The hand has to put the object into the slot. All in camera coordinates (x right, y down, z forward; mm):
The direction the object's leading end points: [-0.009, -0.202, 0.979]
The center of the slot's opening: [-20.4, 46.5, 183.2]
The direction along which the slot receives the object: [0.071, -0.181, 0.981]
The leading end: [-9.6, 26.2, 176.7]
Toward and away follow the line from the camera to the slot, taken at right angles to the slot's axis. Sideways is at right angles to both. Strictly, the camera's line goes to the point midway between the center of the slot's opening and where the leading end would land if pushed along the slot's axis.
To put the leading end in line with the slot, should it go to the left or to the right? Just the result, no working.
left

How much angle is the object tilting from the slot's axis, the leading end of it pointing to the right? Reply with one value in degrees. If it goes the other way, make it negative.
-5

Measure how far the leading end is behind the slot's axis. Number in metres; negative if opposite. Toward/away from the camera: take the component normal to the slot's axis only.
-0.024
